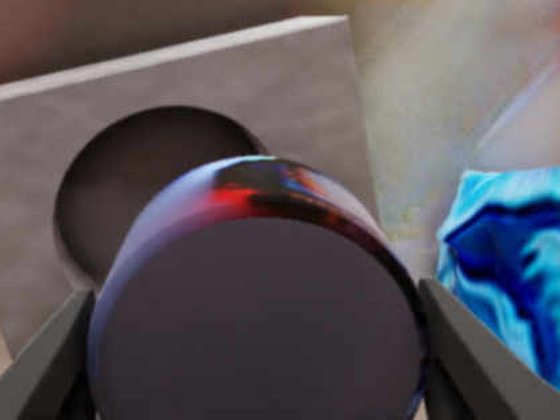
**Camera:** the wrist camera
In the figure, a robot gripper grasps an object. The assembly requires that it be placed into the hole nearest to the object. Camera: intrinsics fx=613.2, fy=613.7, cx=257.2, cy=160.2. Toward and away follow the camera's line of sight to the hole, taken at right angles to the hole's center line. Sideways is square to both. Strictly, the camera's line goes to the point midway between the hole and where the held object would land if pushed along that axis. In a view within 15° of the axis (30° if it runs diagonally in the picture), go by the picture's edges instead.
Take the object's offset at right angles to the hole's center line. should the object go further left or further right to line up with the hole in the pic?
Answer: further left

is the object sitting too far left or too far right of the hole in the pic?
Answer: too far right

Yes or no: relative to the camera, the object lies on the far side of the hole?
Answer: Yes

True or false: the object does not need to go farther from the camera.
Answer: True

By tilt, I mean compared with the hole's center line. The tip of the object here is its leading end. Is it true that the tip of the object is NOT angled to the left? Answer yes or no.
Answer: yes
